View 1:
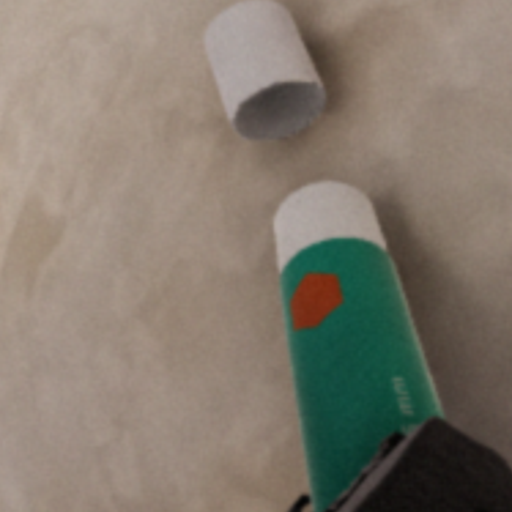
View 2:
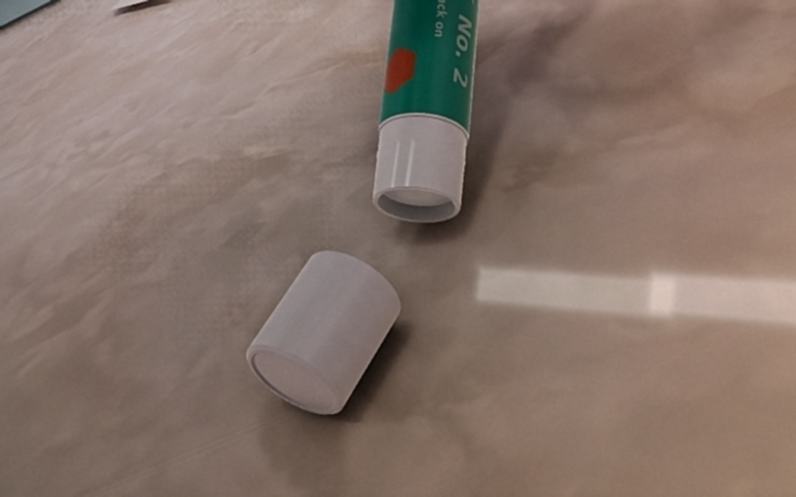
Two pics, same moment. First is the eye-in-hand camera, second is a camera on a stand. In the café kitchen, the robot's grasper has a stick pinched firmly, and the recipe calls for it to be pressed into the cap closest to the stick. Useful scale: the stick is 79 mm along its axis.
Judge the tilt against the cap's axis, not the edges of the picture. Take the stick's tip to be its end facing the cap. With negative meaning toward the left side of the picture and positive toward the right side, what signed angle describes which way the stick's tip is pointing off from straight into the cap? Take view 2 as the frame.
+24.4°
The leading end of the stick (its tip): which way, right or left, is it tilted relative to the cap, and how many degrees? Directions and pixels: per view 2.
Right, 24.4°
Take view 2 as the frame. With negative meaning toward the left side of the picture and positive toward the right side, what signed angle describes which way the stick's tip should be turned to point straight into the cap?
-24.4°
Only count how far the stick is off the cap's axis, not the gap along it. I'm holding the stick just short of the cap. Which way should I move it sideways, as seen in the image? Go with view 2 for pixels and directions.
Left.
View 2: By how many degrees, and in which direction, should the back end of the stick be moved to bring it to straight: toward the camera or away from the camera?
11.3°, away from the camera
